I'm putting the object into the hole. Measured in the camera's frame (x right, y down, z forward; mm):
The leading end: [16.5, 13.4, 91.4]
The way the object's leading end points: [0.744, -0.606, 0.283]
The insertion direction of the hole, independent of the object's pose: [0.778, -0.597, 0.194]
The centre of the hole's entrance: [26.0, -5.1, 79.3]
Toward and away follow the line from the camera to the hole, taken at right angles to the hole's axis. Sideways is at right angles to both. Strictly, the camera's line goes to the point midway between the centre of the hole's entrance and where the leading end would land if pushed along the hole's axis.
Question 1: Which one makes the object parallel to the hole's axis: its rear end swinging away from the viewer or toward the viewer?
away

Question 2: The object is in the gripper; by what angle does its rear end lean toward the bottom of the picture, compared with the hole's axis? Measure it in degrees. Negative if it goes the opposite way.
3

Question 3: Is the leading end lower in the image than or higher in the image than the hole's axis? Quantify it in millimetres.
lower, 6 mm

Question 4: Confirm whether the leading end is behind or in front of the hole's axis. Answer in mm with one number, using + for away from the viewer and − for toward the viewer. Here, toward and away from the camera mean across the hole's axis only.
17
